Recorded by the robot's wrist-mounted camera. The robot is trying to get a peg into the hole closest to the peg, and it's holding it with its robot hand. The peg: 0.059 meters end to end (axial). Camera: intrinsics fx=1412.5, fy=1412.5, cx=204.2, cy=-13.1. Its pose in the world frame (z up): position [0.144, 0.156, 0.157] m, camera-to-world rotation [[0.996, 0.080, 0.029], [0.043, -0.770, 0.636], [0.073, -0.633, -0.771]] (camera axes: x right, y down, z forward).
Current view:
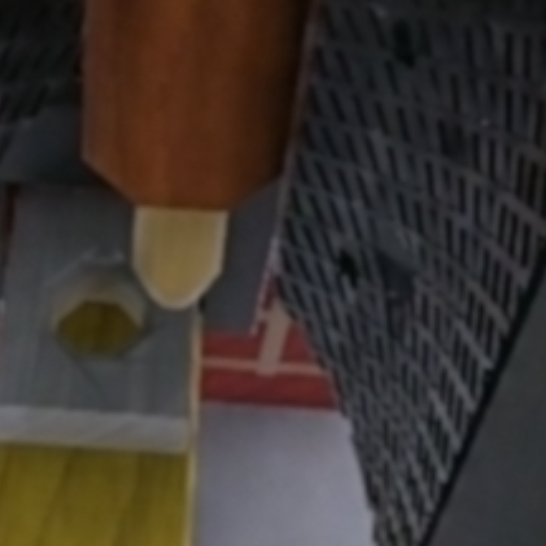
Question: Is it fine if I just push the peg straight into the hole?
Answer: No. Swing the peg's top 11 degrees to the near side, pivoting on its leading end. Shift the peg 5.7 mm left and 5.6 mm to the far side. Then slide it straight in.
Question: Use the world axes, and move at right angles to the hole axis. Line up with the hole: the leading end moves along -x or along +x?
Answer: -x
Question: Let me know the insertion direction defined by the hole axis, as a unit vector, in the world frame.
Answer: [0.00, 0.00, -1.00]
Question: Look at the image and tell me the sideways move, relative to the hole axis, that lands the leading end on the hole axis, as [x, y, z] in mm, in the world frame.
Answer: [-5.7, 5.6, 0.0]
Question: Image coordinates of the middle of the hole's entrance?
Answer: (98,308)
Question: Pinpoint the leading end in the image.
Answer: (174,291)
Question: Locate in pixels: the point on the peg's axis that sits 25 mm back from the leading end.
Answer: (195,28)
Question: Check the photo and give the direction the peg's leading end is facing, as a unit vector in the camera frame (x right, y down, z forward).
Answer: [-0.07, 0.77, 0.63]
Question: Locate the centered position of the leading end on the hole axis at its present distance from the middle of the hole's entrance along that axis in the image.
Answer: (101,217)
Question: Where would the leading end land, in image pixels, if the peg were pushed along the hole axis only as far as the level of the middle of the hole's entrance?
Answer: (163,377)
